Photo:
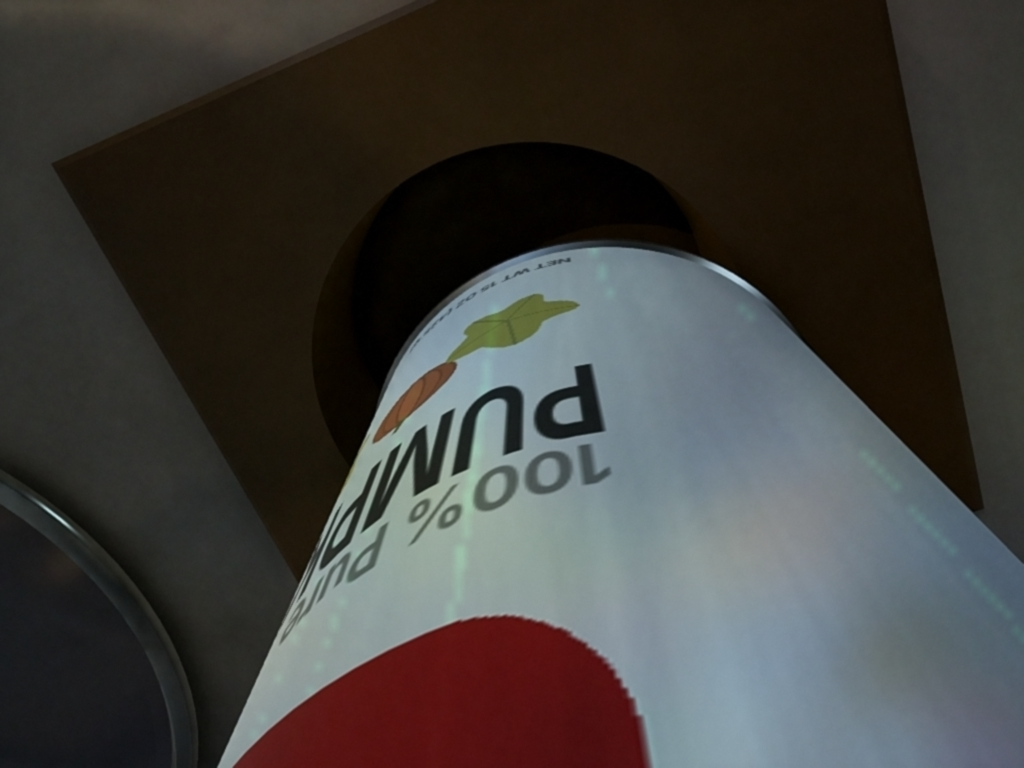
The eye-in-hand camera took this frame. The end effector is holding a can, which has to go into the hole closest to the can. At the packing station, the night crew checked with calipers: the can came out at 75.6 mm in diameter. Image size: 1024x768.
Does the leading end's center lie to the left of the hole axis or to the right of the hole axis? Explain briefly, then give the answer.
Leading end at [597, 460], hole at [531, 371]
Gap along the axis ≈ 9.5 mm
Pushed straight in, it lands at [592, 436]
Its miss has a component of 52.1 px to the right
Scale that way ≈ 5.65 px/mm
Offset = 52.1 / 5.65 = 9.2 mm
Answer: Right

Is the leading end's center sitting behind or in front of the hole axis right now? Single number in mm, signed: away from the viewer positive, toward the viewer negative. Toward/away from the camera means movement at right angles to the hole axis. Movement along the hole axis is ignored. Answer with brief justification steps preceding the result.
Leading end at [597, 460], hole at [531, 371]
Gap along the axis ≈ 9.5 mm
Pushed straight in, it lands at [592, 436]
Its miss has a component of 72.5 px away from the viewer
Scale that way ≈ 5.18 px/mm
Offset = 72.5 / 5.18 = 14.0 mm
Answer: 14.0
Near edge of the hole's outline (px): [498, 144]
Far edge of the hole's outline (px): [558, 555]
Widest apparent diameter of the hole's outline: 441 px
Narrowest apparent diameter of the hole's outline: 412 px
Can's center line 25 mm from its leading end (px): [612, 545]
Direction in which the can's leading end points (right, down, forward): [0.02, -0.38, 0.92]
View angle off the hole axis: 21°
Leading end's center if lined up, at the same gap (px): [532, 391]
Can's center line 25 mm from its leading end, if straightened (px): [614, 543]
